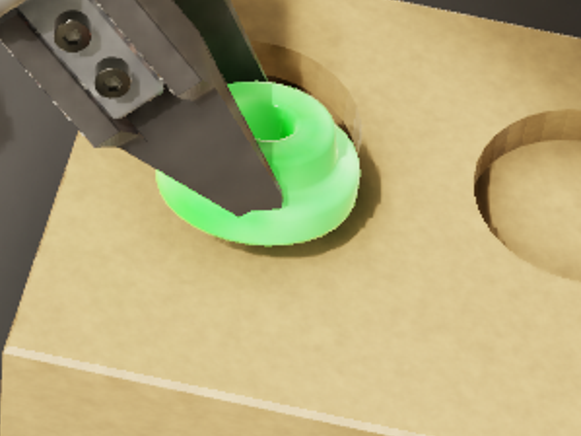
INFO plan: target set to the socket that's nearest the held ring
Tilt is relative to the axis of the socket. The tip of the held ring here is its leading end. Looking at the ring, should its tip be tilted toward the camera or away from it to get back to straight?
away
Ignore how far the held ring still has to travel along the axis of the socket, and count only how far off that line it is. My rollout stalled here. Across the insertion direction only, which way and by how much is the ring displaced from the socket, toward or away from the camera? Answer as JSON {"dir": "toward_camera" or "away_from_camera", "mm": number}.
{"dir": "toward_camera", "mm": 18.5}
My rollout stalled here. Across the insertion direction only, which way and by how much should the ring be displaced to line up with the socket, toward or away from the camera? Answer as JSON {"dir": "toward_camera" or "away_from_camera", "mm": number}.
{"dir": "away_from_camera", "mm": 18.5}
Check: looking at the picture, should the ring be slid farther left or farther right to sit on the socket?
Farther left
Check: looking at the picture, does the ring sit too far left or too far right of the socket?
Too far right
